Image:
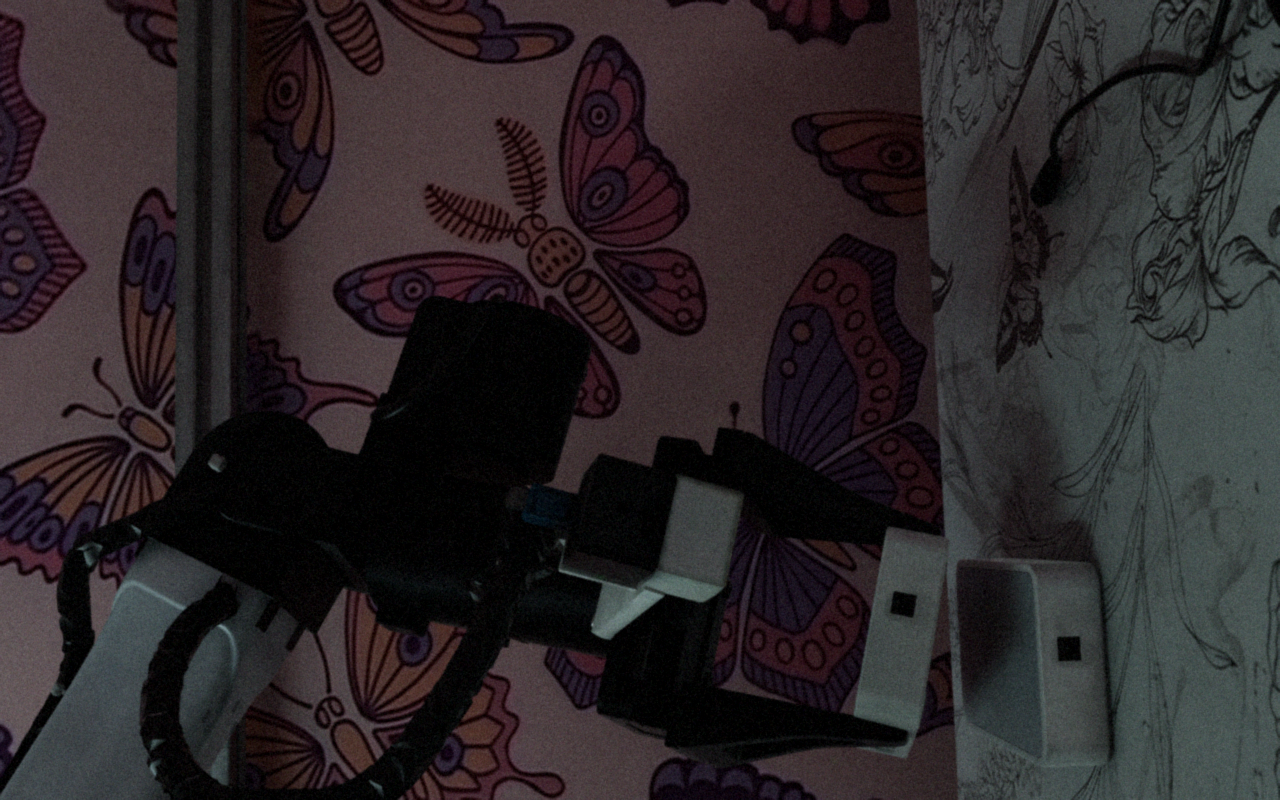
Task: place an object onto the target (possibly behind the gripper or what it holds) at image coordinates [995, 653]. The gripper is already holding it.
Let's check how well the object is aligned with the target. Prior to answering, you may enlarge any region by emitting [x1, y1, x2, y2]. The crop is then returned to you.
[750, 430, 1120, 800]
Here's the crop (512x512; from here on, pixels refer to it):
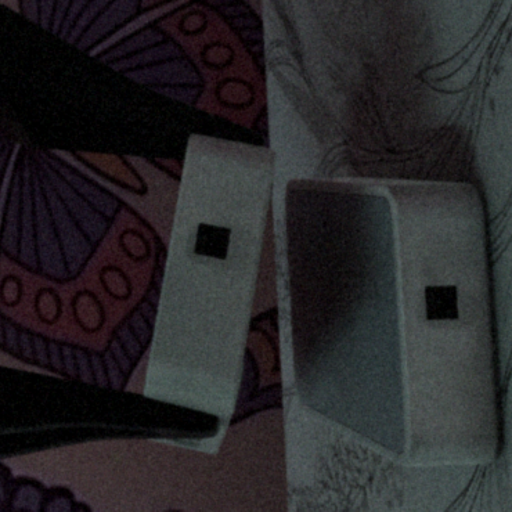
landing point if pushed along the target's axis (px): (334, 309)
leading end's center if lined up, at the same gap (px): (251, 311)
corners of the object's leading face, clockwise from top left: (281, 143), (238, 411), (218, 458), (255, 234)
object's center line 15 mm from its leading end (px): (191, 300)
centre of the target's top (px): (339, 308)
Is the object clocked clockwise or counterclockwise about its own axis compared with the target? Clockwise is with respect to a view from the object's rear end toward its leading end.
counterclockwise
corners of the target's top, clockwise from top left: (282, 176), (394, 184), (411, 475), (294, 410)
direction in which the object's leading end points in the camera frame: [0.96, 0.17, -0.22]
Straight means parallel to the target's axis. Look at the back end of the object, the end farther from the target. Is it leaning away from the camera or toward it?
Away
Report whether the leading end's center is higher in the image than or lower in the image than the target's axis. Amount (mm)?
lower, 0.3 mm
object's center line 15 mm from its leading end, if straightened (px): (191, 313)
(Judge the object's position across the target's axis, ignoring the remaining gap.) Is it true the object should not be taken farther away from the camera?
Yes
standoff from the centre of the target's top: 23.5 mm
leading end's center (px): (247, 312)
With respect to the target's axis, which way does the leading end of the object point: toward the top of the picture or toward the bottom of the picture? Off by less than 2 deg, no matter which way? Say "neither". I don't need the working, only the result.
down
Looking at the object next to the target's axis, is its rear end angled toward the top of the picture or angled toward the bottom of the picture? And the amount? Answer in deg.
up, 14 deg
